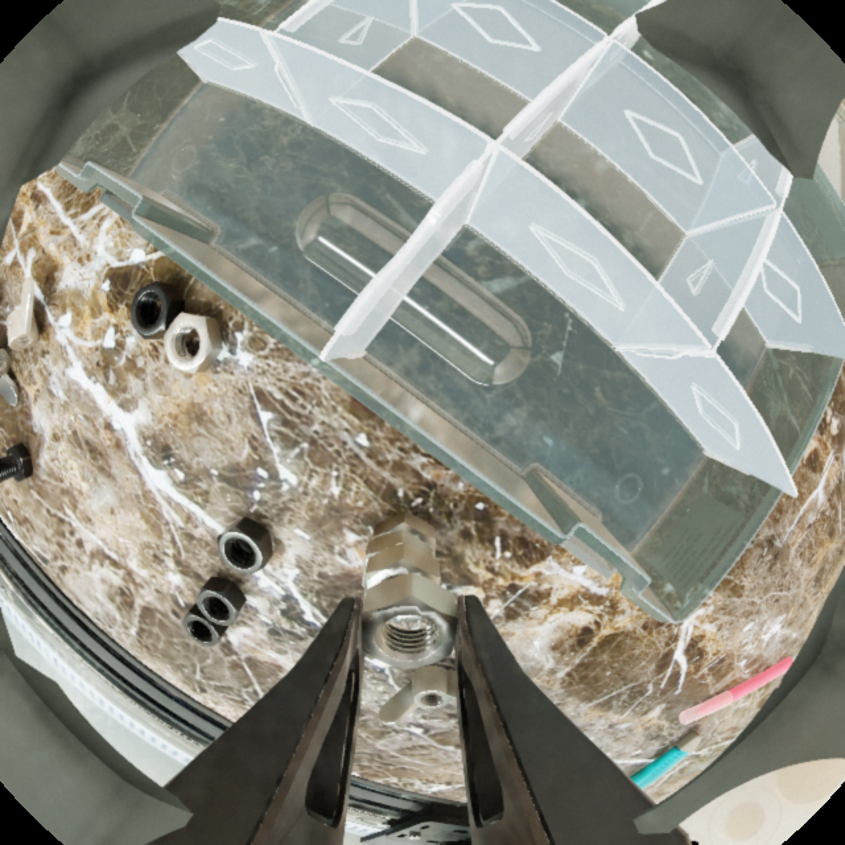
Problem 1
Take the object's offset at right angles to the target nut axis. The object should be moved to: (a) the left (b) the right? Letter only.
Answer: a

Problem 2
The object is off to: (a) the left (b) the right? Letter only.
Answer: b

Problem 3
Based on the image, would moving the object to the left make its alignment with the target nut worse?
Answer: No

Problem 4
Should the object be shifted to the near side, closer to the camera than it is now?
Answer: No

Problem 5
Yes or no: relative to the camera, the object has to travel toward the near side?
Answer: No
